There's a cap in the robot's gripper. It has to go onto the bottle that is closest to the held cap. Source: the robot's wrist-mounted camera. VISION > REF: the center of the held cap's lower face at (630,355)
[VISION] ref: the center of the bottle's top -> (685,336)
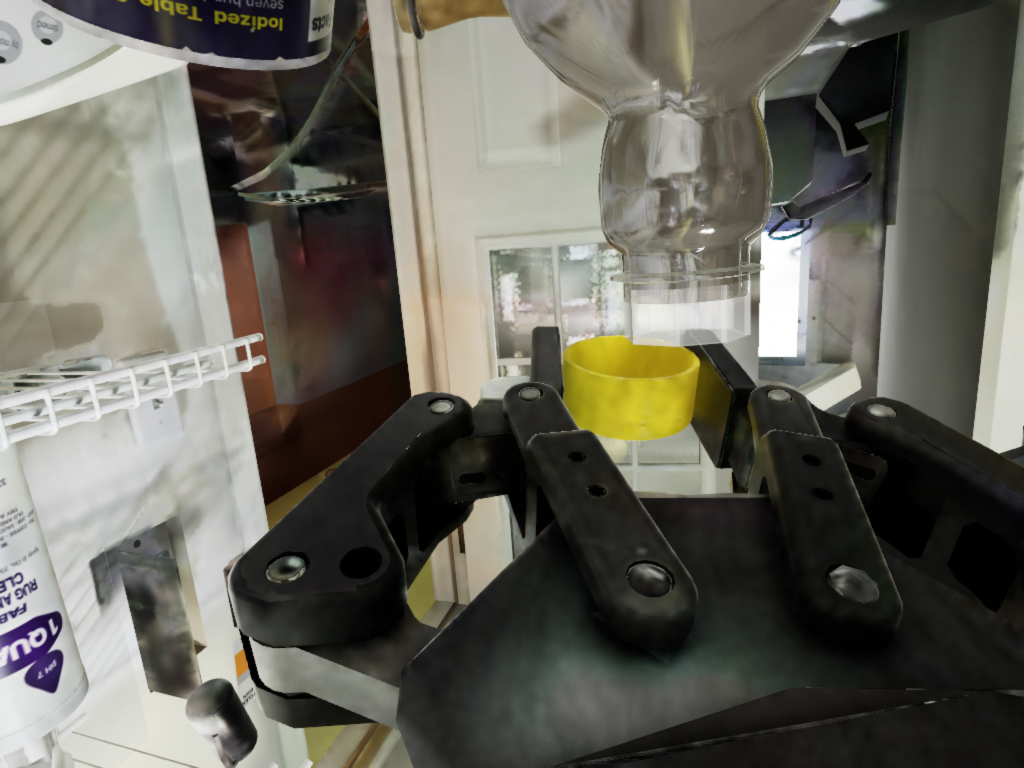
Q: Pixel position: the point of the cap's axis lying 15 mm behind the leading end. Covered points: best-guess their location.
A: (625,408)

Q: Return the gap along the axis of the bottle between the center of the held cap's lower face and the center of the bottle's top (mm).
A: 5 mm

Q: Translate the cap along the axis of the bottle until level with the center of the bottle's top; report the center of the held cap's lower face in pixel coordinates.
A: (629,336)

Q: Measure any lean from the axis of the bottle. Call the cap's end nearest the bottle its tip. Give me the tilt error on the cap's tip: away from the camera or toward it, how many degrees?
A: Toward the camera, 9°

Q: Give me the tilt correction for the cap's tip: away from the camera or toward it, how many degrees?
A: Away from the camera, 9°

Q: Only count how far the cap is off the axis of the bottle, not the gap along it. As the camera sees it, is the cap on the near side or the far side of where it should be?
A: the far side
